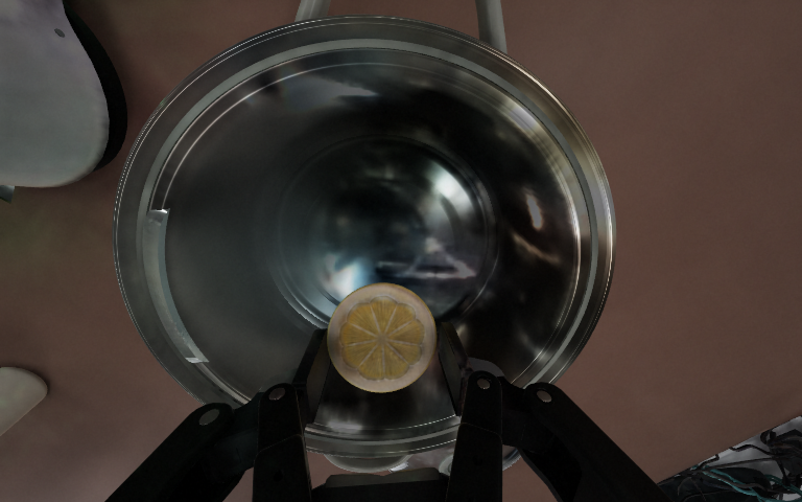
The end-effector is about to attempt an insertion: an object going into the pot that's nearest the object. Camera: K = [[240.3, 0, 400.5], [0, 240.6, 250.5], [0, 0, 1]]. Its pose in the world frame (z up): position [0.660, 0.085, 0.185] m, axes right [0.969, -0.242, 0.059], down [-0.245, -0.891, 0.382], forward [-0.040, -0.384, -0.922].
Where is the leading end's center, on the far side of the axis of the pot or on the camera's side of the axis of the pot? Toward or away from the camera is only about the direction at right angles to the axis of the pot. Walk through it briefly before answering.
Leading end at (382, 335), pot at (381, 305)
Gap along the axis ≈ 10.6 mm
Pushed straight in, it lands at (382, 323)
Its miss has a component of 17.8 px away from the camera
Scale that way ≈ 1.43 px/mm
Offset = 17.8 / 1.43 = 12.4 mm
Answer: Far side
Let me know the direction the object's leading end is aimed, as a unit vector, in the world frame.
[-0.08, -0.35, -0.93]
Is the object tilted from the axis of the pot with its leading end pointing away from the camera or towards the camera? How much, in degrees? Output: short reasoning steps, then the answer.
If it were straight, the object would be seen about 42° from end-on
It's seen about 21° from end-on
Its tail end leans 42 - 21 = 21° towards the camera, so its leading end points away from the camera
Answer: Away, 21 degrees
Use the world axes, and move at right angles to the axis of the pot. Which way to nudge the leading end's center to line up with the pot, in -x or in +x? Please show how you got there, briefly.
Move right ≈ -0.8 mm, along [0.96, -0.29, 0.00]
Move away from the camera ≈ -12.5 mm, along [-0.29, -0.96, 0.00]
x: -0.8 × 0.96 + -12.5 × -0.29 = 2.9 mm
Answer: +x
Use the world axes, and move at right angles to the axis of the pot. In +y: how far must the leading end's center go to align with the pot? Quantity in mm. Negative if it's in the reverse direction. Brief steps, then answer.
Move right ≈ -0.8 mm, along [0.96, -0.29, 0.00]
Move away from the camera ≈ -12.5 mm, along [-0.29, -0.96, 0.00]
y: -0.8 × -0.29 + -12.5 × -0.96 = 12.2 mm
Answer: +12.2
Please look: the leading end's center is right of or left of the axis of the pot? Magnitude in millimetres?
Right, 0.8 mm
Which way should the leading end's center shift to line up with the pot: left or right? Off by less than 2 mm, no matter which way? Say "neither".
neither
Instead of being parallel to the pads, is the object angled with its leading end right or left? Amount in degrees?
Can't tell exactly from this view: somewhere between 12 degrees left and 17 degrees right. I'd look again from closer, or from another side.
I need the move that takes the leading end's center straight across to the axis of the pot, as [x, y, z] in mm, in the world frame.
[2.8, 12.2, 0.0]
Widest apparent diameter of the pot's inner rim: 405 px
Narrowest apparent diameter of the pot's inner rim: 354 px
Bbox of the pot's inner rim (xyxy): [168, 73, 573, 428]
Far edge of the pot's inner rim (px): (379, 429)
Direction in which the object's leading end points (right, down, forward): [-0.04, -0.03, 1.00]
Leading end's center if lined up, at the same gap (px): (381, 317)
